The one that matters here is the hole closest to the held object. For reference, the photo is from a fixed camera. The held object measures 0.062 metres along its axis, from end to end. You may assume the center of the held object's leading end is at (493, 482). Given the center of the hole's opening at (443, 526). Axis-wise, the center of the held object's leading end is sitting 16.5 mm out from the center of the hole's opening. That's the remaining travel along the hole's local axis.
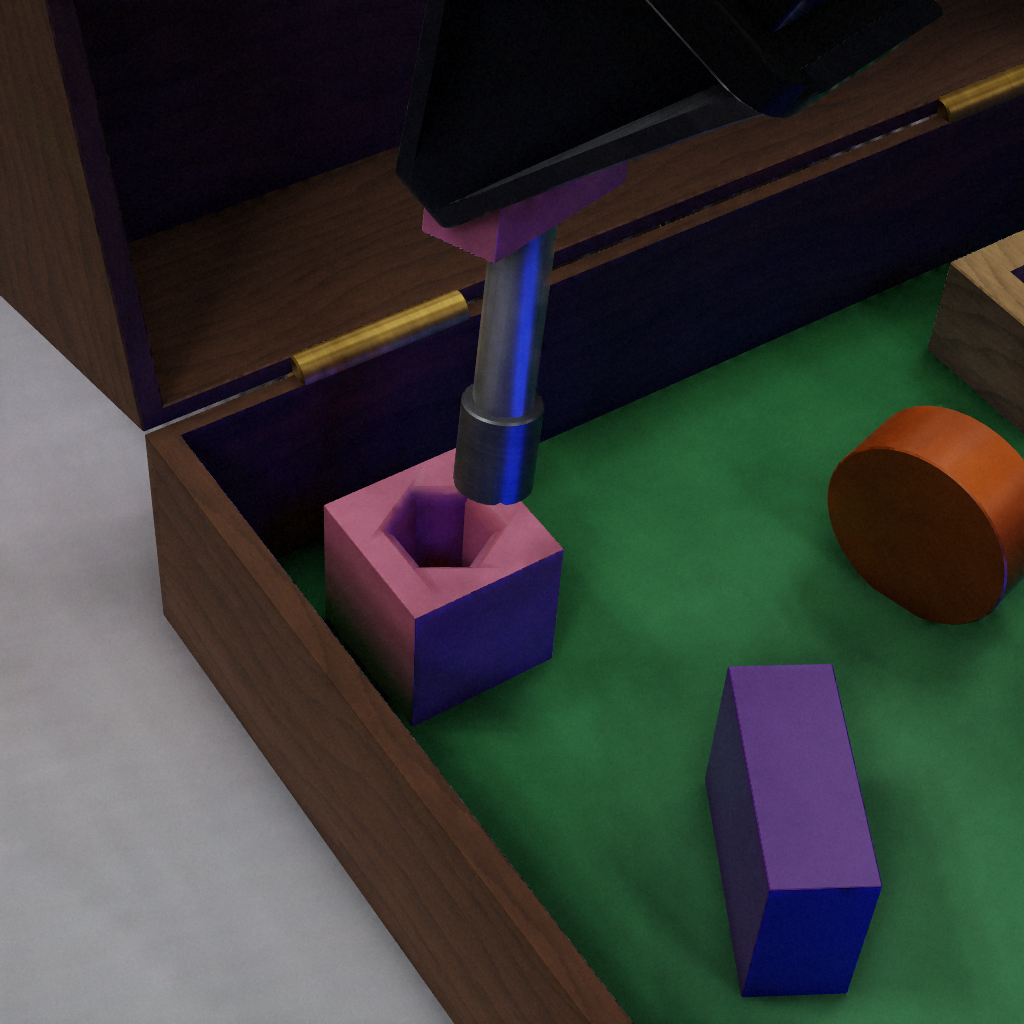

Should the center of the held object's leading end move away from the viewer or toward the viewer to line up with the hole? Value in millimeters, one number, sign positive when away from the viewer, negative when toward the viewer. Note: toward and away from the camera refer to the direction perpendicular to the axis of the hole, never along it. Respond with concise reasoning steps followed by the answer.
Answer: Bottom at (493, 482), hole at (443, 526)
Gap along the axis ≈ 16.5 mm
Pushed straight in, it lands at (487, 560)
Its miss has a component of 31.2 px toward the viewer
Scale that way ≈ 5.05 px/mm
Offset = 31.2 / 5.05 = 6.2 mm
Answer: 6.2
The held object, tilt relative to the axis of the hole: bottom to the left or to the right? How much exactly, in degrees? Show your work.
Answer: Bottom at (493, 482)
30 mm back along its center line: (515, 300)
If it were straight, that would be at (504, 324)
The difference has a component of 10.3 px to the right
At about 7.63 px/mm, that's 10.3 / 7.63 = 1.3 mm
Its rear end leans asin(1.3 / 30) = 2° that way, so its bottom points to the left
Answer: Left, 2°
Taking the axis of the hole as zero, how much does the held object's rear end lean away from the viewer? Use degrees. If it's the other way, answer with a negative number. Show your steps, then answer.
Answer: If it were straight, the held object would be seen about 44° from end-on
It's seen about 54° from end-on
Its rear end leans 54 - 44 = 10° away from the viewer, so its bottom points toward the viewer
Answer: 10
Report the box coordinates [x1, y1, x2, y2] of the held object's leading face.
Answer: [452, 459, 533, 507]
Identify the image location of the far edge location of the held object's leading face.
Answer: (493, 459)
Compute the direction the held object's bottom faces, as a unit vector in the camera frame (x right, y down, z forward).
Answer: [-0.10, 0.80, 0.60]
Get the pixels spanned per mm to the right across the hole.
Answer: 6.8
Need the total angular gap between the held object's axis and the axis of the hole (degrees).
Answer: 11°
